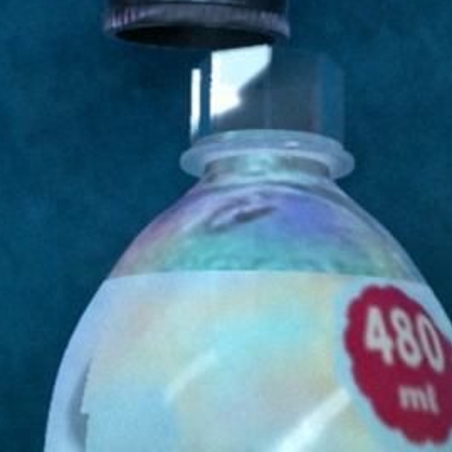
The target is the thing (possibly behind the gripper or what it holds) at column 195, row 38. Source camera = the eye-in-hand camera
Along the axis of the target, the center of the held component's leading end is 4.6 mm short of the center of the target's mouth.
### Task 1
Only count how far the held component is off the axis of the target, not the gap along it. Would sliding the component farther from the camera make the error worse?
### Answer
Yes

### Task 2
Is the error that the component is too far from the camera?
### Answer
Yes

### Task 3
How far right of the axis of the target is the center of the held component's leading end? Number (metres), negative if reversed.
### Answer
0.0124

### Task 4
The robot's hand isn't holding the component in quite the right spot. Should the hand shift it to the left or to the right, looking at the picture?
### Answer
It should shift it to the left.

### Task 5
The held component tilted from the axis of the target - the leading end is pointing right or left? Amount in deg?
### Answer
Left, 0.4 degrees

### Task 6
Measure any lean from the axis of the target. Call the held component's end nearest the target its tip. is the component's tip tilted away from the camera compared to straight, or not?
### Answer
yes

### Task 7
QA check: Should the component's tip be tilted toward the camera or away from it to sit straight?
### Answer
The tip should be tilted 12.1° toward the camera.

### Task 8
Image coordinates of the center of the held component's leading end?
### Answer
(267,70)

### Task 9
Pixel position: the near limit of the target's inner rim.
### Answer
(192,25)

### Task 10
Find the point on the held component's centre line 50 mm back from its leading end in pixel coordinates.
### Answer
(264,366)

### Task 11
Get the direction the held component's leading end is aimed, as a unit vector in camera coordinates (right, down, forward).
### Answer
[0.02, -0.97, 0.24]

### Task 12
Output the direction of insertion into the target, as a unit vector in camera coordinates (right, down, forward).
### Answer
[0.03, -1.00, 0.03]

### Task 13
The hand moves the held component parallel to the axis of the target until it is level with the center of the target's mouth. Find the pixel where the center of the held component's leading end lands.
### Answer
(268,43)
